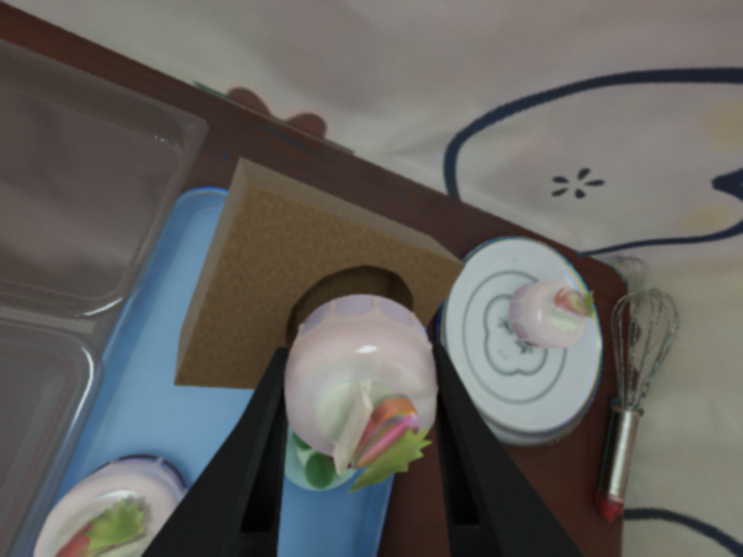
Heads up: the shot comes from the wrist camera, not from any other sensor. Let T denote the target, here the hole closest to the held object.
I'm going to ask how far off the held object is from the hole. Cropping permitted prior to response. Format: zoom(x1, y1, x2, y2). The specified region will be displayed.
zoom(210, 220, 470, 480)
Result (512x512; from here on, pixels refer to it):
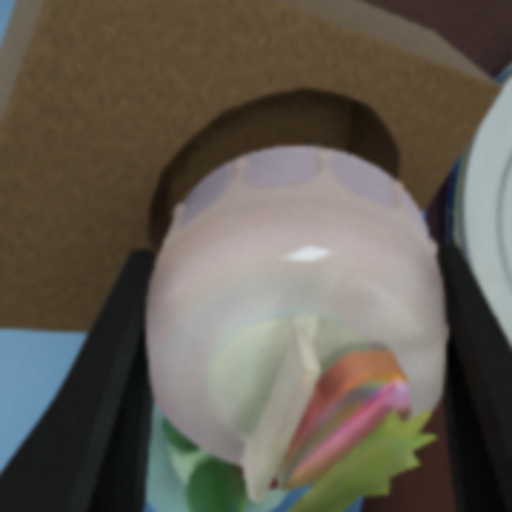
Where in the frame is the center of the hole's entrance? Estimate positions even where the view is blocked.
(282, 204)
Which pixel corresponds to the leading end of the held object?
(299, 264)
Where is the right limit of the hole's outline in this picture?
(397, 143)
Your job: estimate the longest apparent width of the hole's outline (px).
265 px
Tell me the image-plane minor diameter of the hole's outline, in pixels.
192 px
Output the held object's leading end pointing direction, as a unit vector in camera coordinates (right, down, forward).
[-0.02, -0.40, 0.92]
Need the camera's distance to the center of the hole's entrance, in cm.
17.4 cm
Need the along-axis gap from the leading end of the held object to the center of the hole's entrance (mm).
14 mm
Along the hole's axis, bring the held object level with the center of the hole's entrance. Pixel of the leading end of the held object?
(280, 227)
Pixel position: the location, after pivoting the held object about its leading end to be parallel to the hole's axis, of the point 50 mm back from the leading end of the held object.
(390, 444)
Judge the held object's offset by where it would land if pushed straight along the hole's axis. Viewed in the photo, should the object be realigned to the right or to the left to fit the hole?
Right
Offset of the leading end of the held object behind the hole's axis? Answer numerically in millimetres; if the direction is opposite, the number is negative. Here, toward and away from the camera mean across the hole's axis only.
7
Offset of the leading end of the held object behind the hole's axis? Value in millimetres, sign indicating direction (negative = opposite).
7
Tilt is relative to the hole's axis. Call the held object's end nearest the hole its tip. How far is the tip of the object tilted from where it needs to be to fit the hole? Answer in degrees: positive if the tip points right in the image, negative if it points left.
+16°
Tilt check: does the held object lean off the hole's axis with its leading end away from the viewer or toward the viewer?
away
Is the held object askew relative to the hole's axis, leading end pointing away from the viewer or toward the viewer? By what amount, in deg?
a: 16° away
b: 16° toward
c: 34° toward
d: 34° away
a
